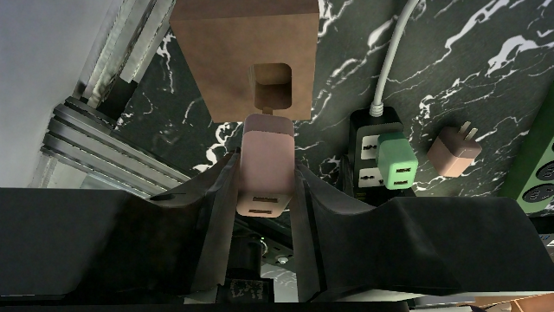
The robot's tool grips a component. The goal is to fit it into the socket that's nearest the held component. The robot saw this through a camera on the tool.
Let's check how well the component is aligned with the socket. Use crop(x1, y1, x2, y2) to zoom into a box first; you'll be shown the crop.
crop(170, 30, 400, 260)
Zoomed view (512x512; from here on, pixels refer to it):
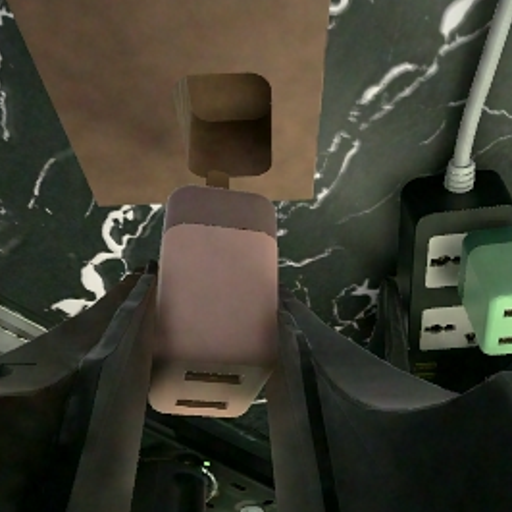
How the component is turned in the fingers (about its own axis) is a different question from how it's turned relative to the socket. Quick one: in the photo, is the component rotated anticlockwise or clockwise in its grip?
It's rotated clockwise in its grip.
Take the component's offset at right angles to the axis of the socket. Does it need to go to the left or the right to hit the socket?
right
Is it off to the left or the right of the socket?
left
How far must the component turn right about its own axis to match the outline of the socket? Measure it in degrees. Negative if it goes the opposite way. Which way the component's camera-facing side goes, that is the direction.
-15
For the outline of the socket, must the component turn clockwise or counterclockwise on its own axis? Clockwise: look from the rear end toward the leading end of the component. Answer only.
Counterclockwise
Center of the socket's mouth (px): [226, 131]
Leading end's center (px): [214, 187]
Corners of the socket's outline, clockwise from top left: [168, 75], [271, 71], [272, 175], [189, 178]
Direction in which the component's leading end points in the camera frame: [0.00, -0.86, 0.52]
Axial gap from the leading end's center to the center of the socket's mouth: 22.5 mm
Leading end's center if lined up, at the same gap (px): [224, 188]
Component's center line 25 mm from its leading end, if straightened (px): [211, 261]
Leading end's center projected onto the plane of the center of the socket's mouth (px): [216, 130]
